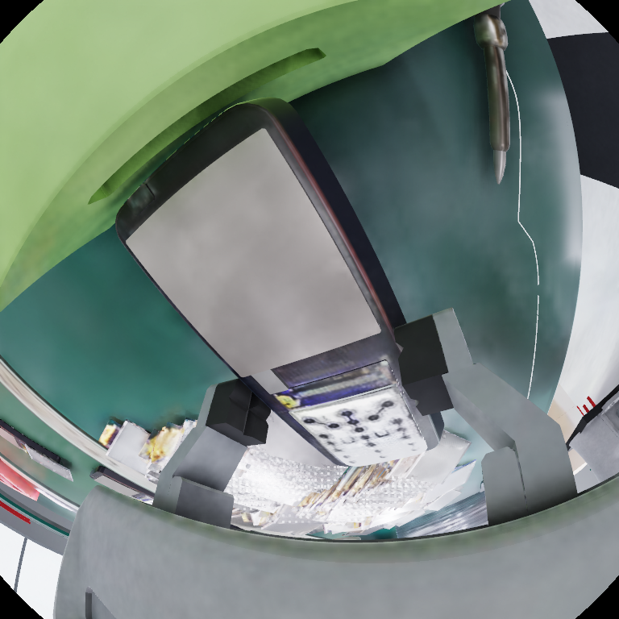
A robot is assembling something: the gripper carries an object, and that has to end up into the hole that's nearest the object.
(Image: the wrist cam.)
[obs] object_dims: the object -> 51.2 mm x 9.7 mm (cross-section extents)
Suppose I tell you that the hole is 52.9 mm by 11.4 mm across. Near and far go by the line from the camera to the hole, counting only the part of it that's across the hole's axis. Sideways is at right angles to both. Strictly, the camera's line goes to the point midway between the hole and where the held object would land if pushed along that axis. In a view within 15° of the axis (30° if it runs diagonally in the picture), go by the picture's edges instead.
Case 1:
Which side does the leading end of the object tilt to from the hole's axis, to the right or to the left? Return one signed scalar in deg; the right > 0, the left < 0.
-1
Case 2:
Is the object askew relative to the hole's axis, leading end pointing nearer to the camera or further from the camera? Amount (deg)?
4° further
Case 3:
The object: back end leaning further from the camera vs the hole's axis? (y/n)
no
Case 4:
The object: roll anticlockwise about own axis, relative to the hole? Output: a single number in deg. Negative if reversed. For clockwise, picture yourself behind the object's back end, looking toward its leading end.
+14
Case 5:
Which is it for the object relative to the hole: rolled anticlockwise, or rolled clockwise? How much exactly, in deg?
14° anticlockwise
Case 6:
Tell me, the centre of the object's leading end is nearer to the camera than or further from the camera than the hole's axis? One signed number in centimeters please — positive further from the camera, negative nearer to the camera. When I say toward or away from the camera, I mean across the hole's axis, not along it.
+1.14
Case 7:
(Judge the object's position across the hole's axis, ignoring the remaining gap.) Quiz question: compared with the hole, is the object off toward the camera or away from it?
Away from it
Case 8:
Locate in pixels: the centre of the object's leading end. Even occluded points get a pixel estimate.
[175, 155]
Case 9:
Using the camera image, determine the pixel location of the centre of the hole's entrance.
[197, 115]
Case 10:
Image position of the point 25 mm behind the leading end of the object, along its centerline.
[238, 245]
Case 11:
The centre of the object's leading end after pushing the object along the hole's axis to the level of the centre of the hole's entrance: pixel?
[170, 147]
